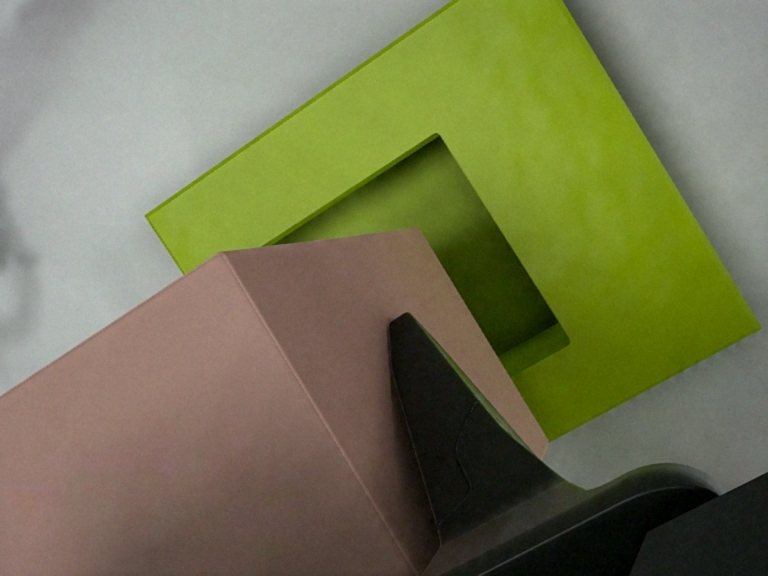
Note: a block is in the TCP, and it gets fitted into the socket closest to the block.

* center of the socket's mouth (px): (398, 302)
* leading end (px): (378, 394)
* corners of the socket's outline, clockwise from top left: (234, 264), (438, 129), (572, 343), (362, 460)
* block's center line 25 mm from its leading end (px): (346, 417)
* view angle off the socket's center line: 15°
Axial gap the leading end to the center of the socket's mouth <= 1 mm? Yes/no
no
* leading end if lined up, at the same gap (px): (391, 312)
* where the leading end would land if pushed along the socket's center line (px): (386, 380)
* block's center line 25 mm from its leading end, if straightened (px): (357, 430)
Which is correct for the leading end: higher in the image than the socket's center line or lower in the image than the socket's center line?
lower
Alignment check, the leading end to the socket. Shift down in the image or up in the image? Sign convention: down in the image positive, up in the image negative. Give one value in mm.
-20.1
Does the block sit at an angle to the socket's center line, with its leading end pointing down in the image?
yes
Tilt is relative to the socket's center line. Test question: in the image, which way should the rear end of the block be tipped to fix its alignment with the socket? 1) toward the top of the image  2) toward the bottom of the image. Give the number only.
2
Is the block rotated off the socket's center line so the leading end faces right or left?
right
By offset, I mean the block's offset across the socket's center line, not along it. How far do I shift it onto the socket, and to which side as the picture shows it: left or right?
3.1 mm to the right
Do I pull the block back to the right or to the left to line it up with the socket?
right
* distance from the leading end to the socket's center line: 20.4 mm
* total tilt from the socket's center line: 8°
